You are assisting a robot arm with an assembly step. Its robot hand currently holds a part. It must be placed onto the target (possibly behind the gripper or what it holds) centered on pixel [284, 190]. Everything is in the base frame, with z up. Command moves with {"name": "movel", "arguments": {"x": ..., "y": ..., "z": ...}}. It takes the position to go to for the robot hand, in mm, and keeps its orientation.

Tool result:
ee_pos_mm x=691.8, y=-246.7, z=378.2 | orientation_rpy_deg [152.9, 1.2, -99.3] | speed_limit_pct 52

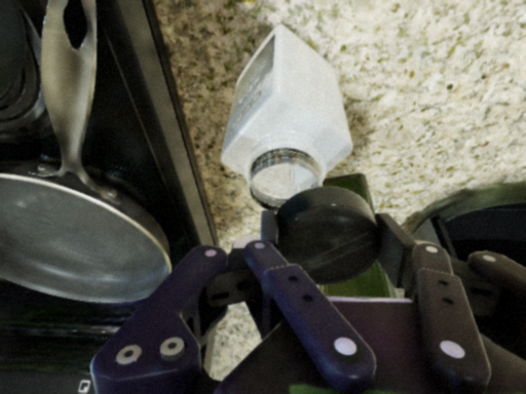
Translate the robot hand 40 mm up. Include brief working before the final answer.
Now at x=691.8, y=-246.7, z=378.2
Move by x=0.0, y=0.0, z=40.0
x: 691.8 + 0.0 = 691.8
y: -246.7 + 0.0 = -246.7
z: 378.2 + 40.0 = 418.2
Final answer: {"name": "movel", "arguments": {"x": 691.8, "y": -246.7, "z": 418.2}}
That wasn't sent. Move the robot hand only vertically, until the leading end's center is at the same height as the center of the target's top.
{"name": "movel", "arguments": {"x": 691.8, "y": -246.7, "z": 343.7}}
